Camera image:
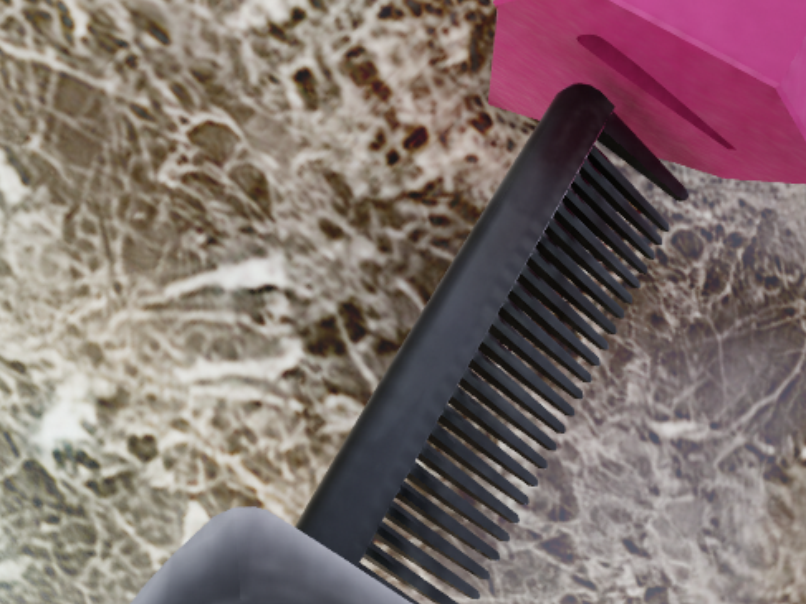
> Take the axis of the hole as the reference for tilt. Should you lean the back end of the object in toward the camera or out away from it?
away
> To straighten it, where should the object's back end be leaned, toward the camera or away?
It should be leaned away from the camera.
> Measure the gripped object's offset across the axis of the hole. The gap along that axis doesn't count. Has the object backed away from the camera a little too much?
Yes
